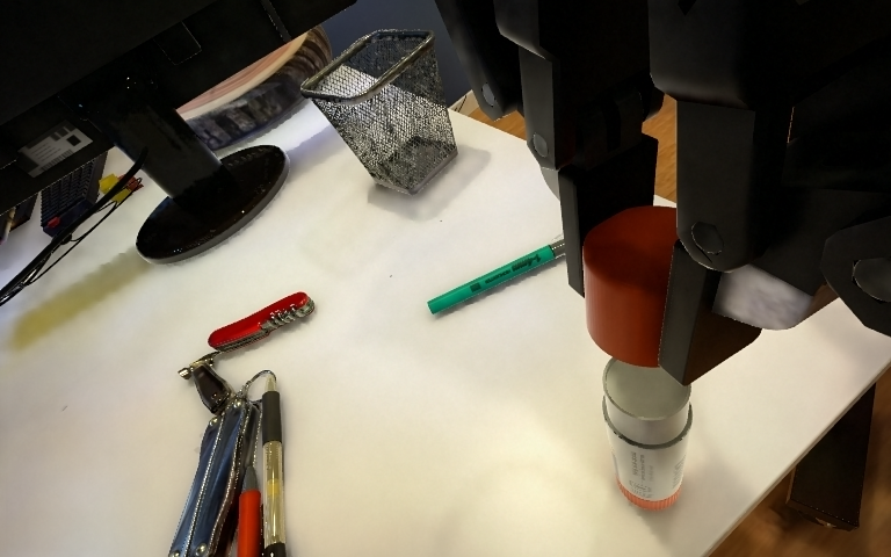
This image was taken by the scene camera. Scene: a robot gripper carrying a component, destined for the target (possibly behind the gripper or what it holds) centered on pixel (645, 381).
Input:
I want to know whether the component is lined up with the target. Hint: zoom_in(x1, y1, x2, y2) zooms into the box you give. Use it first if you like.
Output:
zoom_in(500, 120, 820, 440)
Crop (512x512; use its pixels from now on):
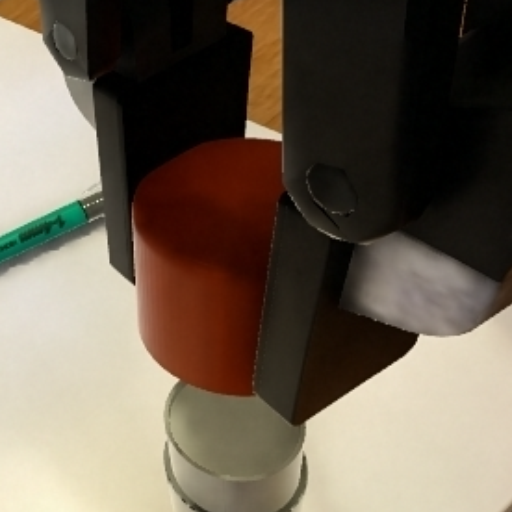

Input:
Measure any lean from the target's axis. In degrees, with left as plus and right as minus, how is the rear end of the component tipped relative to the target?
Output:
-3.2°

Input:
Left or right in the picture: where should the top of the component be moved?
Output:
Left

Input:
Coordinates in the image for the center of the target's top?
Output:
[232, 418]

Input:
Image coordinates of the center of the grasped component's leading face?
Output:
[231, 321]

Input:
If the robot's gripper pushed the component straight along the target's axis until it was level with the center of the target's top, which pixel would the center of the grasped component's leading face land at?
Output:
[233, 416]

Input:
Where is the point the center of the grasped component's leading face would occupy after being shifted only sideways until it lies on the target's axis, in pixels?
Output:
[229, 323]

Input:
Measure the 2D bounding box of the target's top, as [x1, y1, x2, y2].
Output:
[163, 362, 306, 481]

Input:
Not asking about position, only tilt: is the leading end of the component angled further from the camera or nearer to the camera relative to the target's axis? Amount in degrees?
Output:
Nearer, 6.0°

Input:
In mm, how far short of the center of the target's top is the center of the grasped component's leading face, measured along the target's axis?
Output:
31.9 mm

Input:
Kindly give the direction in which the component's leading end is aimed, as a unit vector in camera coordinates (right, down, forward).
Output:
[0.26, 0.70, 0.66]

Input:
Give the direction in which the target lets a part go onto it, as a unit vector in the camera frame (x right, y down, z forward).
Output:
[0.34, 0.62, 0.71]

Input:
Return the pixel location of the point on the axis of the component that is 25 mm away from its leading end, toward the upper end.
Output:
[240, 198]
